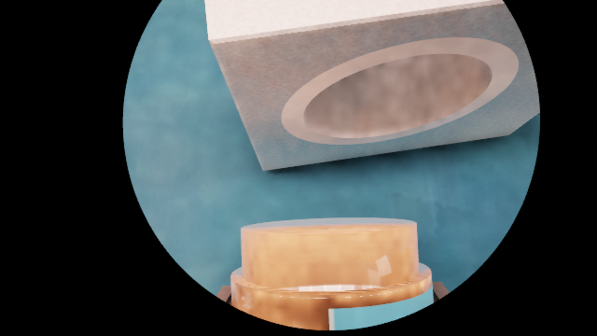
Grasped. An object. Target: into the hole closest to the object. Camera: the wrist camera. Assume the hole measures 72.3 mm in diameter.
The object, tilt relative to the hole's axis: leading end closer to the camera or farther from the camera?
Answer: Closer
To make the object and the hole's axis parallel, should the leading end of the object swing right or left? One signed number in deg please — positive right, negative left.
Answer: -8
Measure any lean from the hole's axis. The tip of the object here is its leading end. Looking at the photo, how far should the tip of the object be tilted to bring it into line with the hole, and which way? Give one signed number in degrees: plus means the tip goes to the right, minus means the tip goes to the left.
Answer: -8°
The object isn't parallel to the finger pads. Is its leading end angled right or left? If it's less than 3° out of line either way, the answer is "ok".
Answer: ok
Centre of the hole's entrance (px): (394, 104)
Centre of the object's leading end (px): (327, 224)
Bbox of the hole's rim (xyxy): [303, 53, 491, 138]
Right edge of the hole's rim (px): (489, 84)
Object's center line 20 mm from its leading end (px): (329, 279)
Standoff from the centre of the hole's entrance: 42.7 mm
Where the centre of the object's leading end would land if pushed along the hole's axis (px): (310, 117)
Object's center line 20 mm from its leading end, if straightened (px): (336, 280)
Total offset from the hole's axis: 33.5 mm
